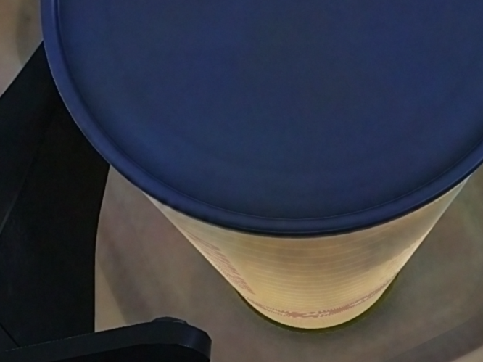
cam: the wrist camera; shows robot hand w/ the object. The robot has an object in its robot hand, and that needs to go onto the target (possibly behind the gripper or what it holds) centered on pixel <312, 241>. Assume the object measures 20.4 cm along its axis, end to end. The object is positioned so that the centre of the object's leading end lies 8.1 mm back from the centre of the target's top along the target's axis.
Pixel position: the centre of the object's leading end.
[311, 239]

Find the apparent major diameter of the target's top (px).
183 px

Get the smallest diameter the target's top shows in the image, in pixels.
178 px

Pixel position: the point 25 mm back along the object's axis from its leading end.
[310, 227]

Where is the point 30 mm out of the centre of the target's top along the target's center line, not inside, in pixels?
[310, 231]

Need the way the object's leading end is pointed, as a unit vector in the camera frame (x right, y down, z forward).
[0.02, 0.23, 0.97]

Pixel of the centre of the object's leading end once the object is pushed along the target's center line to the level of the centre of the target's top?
[312, 241]

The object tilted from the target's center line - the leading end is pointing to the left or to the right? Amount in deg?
left, 1 degree

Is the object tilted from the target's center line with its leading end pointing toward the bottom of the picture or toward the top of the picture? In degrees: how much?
down, 3 degrees

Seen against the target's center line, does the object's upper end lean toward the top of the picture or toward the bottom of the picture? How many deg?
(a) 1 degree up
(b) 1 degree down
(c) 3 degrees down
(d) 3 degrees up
d
